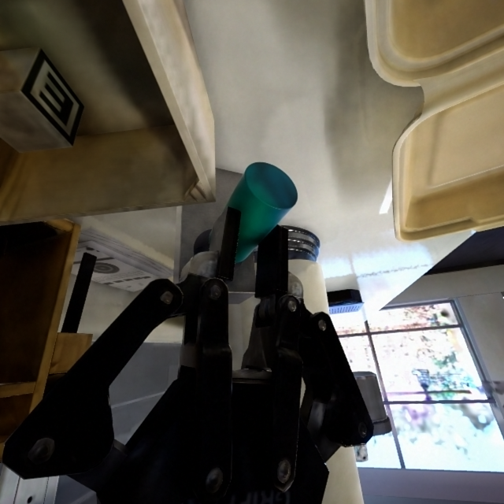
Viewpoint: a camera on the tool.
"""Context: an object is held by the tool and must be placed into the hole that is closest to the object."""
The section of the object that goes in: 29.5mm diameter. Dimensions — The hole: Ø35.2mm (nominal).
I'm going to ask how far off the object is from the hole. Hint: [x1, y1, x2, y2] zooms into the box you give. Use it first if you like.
[150, 170, 280, 300]
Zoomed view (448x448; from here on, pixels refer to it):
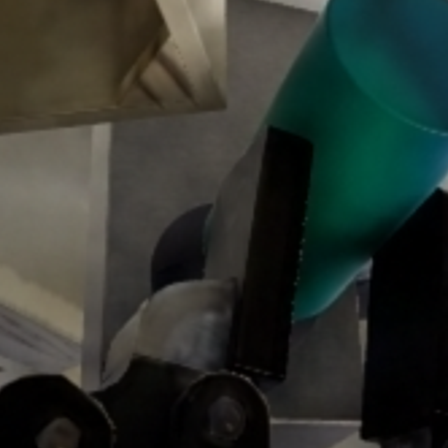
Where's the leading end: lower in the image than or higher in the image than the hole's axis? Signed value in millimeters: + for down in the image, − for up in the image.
-3.5
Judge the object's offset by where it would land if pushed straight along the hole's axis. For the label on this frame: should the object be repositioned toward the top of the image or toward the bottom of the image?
Bottom
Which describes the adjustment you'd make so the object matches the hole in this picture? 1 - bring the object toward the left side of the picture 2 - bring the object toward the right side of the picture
1
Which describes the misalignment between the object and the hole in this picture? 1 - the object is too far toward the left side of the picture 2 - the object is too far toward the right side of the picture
2
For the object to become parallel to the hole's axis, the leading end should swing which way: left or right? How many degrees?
Right, 2°
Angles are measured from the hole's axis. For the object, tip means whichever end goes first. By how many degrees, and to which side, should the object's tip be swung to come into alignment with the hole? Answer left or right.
2 degrees, right
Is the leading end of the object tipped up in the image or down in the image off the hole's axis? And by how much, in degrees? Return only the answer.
Down, 5°
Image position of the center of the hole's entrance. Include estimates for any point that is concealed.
(239, 280)
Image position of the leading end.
(274, 253)
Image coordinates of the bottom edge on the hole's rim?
(234, 364)
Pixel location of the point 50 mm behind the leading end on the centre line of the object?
(392, 87)
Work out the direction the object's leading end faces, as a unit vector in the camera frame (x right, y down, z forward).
[-0.42, 0.46, 0.78]
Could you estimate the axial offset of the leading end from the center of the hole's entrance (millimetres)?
7.6 mm
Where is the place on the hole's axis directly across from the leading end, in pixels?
(250, 265)
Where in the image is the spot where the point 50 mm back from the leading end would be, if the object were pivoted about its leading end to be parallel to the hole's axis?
(380, 109)
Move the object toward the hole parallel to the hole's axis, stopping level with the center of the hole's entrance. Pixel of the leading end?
(263, 268)
